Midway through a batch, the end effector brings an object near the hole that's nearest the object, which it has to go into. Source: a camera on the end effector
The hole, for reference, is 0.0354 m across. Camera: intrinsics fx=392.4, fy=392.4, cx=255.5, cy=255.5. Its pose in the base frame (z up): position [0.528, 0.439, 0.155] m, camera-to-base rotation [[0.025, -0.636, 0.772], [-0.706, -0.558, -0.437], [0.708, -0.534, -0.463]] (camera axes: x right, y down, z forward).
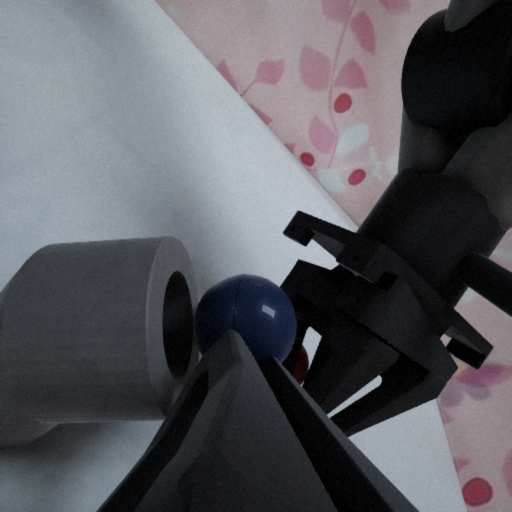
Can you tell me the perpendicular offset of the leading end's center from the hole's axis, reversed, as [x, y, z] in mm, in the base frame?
[-4.2, 3.6, 3.0]

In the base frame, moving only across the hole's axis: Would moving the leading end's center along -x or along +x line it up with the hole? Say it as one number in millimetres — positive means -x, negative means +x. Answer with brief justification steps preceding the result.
Move down in the image ≈ 0.1 mm, along [-0.75, -0.51, -0.42]
Move farther from the camera ≈ -6.3 mm, along [0.66, -0.58, -0.47]
x: 0.1 × -0.75 + -6.3 × 0.66 = -4.2 mm
Final answer: 4.2

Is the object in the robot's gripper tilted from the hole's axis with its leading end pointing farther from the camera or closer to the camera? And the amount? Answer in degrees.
5 degrees farther

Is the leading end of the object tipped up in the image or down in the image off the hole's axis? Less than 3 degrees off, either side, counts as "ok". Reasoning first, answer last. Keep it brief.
Leading end at (196, 323)
30 mm back along its center line: (282, 326)
If it were straight, that would be at (282, 318)
The difference has a component of 7.3 px down in the image
At about 3.01 px/mm, that's 7.3 / 3.01 = 2.4 mm
Its tail end leans asin(2.4 / 30) = 5° that way, so its leading end points up in the image
Final answer: up

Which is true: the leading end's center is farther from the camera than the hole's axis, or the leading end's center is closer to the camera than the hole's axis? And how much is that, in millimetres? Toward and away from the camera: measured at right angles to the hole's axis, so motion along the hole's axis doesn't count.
6.3 mm farther

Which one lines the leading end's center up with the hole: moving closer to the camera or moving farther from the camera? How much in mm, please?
6.3 mm closer

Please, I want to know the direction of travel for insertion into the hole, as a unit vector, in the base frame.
[0.00, 0.63, -0.78]
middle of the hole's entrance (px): (179, 324)
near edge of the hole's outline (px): (162, 324)
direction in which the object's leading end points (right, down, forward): [-0.98, 0.00, 0.18]
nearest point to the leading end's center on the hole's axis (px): (191, 323)
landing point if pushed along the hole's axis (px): (184, 323)
